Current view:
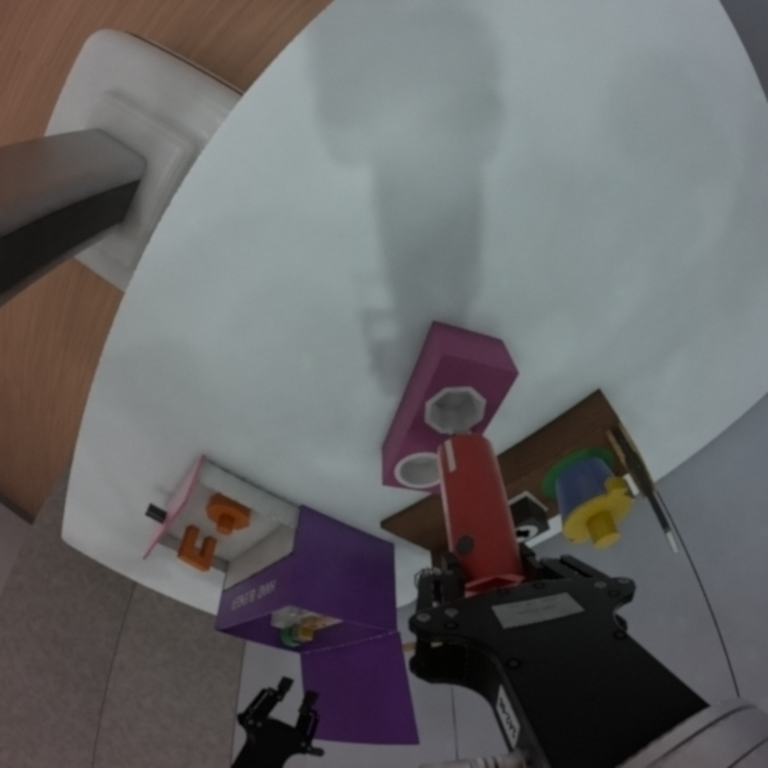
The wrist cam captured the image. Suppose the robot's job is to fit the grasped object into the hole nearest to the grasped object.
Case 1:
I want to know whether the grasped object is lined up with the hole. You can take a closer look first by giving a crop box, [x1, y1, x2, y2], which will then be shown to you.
[260, 330, 580, 650]
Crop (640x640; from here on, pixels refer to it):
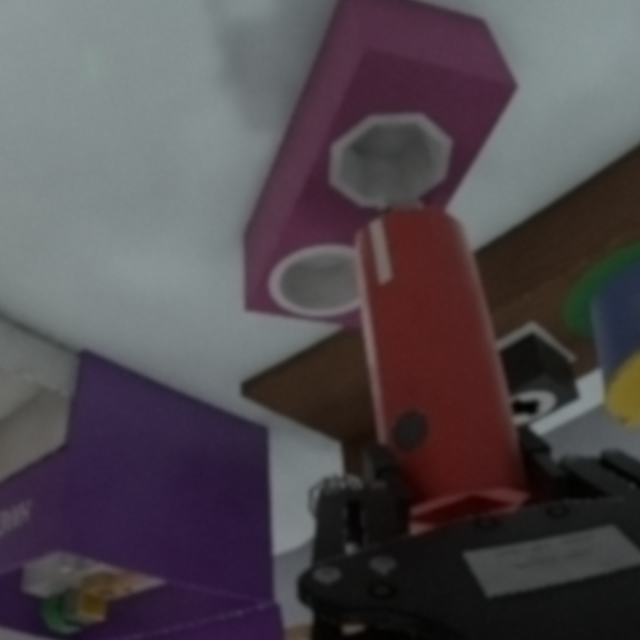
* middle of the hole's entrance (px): [390, 162]
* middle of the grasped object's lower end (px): [400, 204]
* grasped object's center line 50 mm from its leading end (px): [428, 337]
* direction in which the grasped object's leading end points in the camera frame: [-0.03, -0.68, 0.73]
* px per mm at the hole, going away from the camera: 2.1
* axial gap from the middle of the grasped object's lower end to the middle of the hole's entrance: 21 mm
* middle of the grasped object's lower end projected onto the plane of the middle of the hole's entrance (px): [390, 162]

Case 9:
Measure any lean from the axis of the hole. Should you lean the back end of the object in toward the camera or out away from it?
toward
